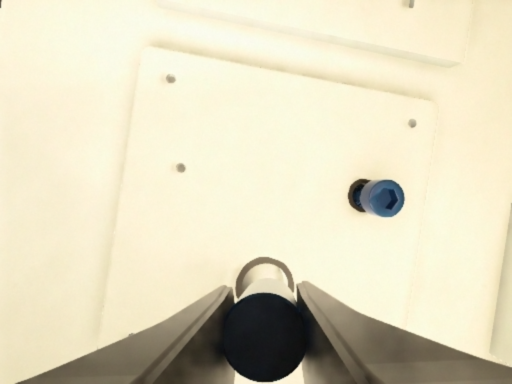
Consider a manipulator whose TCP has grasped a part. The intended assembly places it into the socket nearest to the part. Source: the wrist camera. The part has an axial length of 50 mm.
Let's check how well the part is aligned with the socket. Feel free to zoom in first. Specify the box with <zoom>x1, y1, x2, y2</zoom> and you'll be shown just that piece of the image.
<zoom>180, 174, 390, 384</zoom>
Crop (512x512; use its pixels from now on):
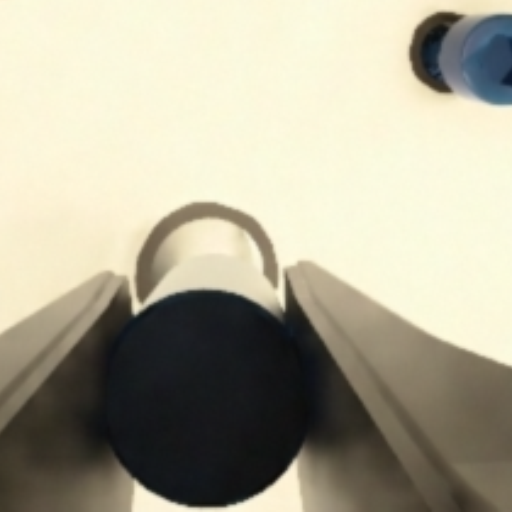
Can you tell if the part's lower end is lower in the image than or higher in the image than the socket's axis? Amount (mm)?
Higher, 2 mm
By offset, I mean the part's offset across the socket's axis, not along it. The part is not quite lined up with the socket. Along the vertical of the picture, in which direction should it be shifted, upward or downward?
Downward
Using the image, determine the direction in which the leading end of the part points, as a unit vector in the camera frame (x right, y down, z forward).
[0.04, 0.13, 0.99]
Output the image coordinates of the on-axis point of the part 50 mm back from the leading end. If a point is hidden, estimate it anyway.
[205, 398]
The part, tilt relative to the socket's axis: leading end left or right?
Right
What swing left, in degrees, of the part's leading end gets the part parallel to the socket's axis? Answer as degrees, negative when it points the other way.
+11.7
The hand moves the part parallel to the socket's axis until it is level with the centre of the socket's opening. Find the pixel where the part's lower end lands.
[174, 262]
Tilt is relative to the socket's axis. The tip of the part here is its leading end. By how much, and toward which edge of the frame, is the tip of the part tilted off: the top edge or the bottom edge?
9.0° toward the bottom edge
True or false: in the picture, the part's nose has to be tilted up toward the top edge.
True
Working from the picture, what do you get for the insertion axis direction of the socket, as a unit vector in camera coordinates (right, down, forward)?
[-0.16, -0.03, 0.99]
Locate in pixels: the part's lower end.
[215, 321]
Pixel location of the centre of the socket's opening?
[208, 276]
